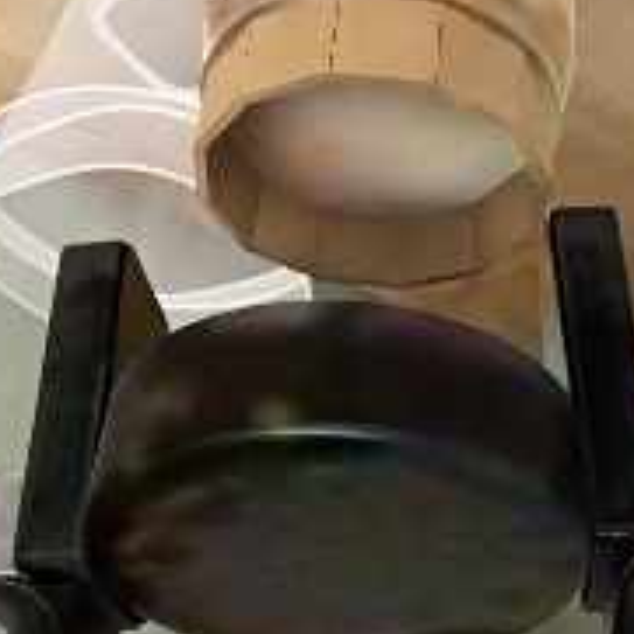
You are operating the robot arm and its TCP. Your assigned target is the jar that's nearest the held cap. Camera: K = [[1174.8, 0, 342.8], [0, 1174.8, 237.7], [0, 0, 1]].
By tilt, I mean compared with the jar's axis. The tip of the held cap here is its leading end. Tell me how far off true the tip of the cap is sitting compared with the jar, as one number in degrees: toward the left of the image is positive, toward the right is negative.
3.1°
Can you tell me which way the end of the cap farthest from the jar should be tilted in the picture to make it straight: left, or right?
Left
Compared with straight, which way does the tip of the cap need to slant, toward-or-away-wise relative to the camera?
Toward the camera
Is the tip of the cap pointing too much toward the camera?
No
